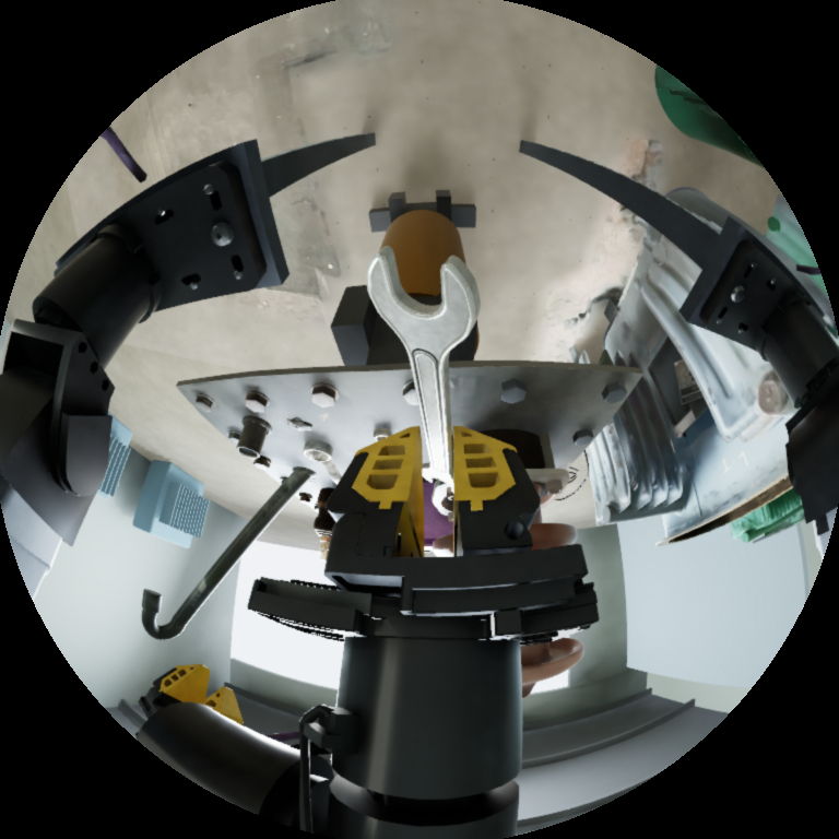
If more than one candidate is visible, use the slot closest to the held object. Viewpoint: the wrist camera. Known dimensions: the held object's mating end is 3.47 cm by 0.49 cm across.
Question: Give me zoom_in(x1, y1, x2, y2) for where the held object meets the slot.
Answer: zoom_in(320, 380, 540, 600)
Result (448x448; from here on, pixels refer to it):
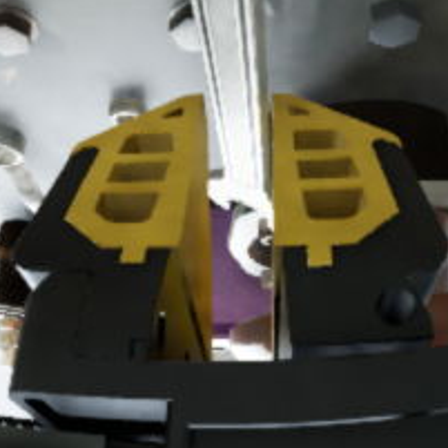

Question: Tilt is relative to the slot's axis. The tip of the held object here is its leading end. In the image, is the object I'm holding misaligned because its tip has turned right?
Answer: Yes

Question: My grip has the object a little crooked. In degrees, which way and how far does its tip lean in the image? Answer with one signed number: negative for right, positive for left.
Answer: -2°
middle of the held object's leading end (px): [251, 214]
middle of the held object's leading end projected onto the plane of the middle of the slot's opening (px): [252, 296]
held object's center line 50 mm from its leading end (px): [245, 164]
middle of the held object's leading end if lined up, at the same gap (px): [230, 264]

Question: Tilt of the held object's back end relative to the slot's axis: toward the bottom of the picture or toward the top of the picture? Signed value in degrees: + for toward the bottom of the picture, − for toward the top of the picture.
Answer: 3

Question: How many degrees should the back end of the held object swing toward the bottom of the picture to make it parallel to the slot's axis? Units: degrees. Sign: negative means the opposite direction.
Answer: -3

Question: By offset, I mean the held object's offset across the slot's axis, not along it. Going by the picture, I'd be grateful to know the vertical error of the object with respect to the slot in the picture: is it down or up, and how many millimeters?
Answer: Up, 18.9 mm

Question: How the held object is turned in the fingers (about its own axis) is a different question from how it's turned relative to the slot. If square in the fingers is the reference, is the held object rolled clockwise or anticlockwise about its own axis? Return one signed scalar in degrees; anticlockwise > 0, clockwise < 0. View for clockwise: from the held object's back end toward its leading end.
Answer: -27
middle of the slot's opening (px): [239, 328]
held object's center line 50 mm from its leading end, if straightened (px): [250, 154]
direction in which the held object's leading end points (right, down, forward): [0.11, 0.49, 0.86]

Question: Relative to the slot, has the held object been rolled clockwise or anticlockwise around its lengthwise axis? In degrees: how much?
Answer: clockwise, 27°
